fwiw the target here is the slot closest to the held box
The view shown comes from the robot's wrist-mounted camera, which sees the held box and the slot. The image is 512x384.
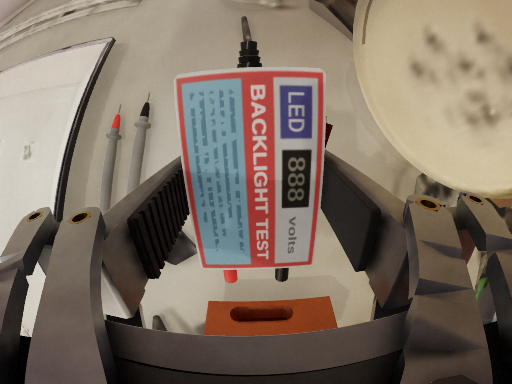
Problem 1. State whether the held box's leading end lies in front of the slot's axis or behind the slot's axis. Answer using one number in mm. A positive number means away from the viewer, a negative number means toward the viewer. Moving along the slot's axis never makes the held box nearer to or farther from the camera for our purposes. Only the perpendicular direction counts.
8.7

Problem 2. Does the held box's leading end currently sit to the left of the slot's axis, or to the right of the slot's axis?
Left

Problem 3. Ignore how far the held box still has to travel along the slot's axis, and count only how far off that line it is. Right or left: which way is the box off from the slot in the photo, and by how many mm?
Left, 2.8 mm

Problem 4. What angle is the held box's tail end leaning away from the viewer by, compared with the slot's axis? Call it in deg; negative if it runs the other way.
6.7

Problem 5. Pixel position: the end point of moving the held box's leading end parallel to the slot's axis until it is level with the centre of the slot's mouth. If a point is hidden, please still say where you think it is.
(257, 303)

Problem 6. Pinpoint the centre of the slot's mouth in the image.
(261, 313)

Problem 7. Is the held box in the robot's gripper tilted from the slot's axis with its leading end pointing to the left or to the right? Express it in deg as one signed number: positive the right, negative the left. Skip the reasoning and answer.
0.7

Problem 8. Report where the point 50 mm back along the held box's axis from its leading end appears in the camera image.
(252, 202)

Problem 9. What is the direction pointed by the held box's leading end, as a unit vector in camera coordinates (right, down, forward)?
[0.03, 0.92, 0.39]

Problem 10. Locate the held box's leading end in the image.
(256, 278)
